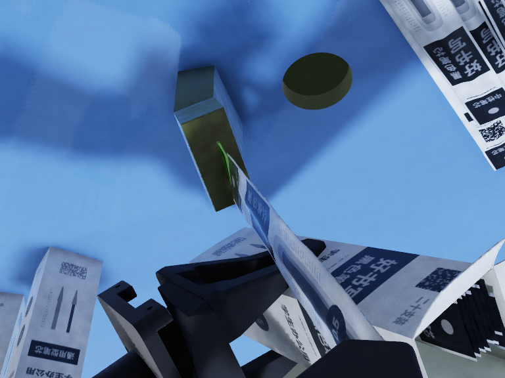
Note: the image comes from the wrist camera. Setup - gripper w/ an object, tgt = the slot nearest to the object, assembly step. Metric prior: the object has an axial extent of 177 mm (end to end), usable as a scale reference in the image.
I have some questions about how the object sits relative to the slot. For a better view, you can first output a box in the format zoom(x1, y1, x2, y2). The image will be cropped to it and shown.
zoom(160, 100, 340, 280)
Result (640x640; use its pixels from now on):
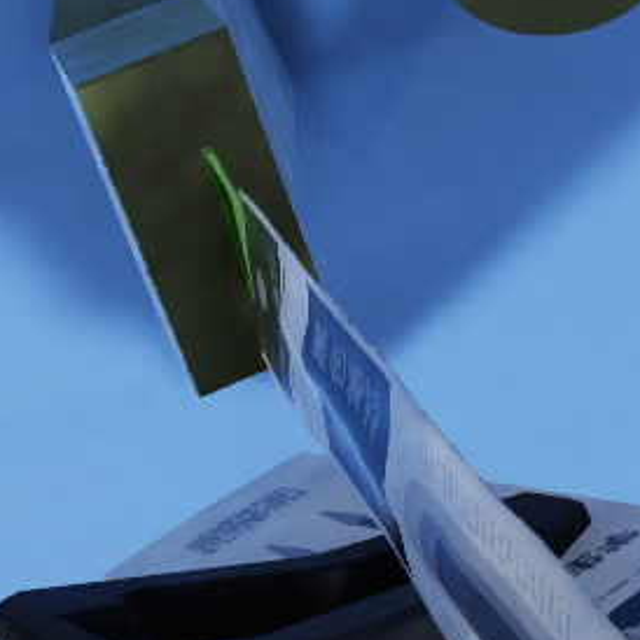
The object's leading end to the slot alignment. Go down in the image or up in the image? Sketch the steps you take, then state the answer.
Leading end at (251, 273), slot at (246, 239)
Gap along the axis ≈ 5.1 mm
Pushed straight in, it lands at (243, 262)
Its miss has a component of 22.1 px down in the image
Scale that way ≈ 6.58 px/mm
Offset = 22.1 / 6.58 = 3.4 mm
So: Up
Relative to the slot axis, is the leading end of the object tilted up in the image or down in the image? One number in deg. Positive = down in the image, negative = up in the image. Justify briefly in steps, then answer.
Leading end at (251, 273)
50 mm back along its center line: (338, 392)
If it were straight, that would be at (346, 412)
The difference has a component of 20.8 px up in the image
At about 7.84 px/mm, that's 20.8 / 7.84 = 2.7 mm
Its rear end leans asin(2.7 / 50) = 3° that way, so its leading end points down in the image
So: 3
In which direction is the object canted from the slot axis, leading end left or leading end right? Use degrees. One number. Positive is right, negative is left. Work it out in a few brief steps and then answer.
Leading end at (251, 273)
50 mm back along its center line: (338, 392)
If it were straight, that would be at (346, 412)
The difference has a component of 8.4 px left
At about 8.31 px/mm, that's 8.4 / 8.31 = 1.0 mm
Its rear end leans asin(1.0 / 50) = 1° that way, so its leading end points right
So: 1
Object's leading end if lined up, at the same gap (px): (255, 250)
